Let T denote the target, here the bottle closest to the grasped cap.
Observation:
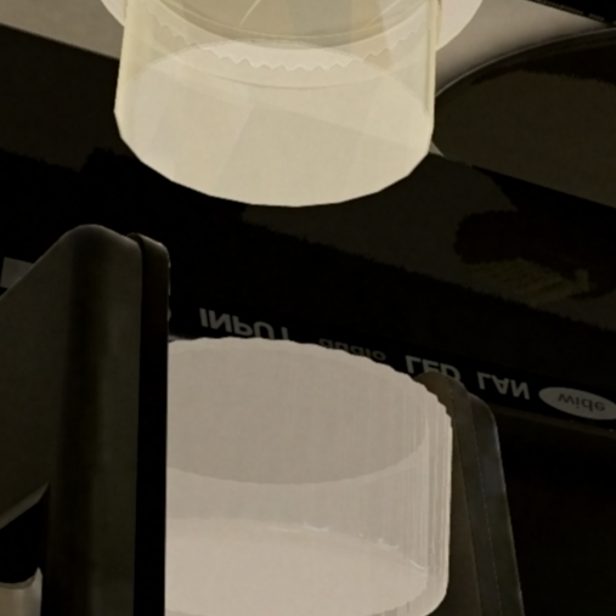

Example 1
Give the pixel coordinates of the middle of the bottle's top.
(273, 133)

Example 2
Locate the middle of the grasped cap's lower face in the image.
(259, 424)

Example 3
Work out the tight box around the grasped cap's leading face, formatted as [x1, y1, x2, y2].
[70, 336, 450, 491]

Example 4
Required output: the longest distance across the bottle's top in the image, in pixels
319

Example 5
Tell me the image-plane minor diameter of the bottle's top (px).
165

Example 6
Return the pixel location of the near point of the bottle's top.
(279, 40)

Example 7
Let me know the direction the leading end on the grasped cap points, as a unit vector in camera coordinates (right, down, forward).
[0.07, -0.91, 0.40]

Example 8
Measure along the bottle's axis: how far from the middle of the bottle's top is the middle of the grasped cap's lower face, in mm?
20.8 mm

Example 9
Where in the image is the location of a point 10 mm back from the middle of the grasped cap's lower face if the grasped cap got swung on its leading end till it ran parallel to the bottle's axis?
(250, 552)

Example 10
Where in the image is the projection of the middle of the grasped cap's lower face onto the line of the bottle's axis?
(253, 393)

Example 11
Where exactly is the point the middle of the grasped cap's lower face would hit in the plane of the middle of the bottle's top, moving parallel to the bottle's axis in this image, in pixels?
(277, 181)

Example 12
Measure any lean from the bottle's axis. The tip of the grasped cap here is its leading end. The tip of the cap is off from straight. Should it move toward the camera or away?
toward

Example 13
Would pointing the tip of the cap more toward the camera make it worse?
No

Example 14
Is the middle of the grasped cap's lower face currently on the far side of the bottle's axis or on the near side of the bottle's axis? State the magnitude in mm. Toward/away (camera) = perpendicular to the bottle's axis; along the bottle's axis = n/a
7.5 mm to the far side

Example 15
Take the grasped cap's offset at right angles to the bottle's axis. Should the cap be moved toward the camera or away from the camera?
toward the camera
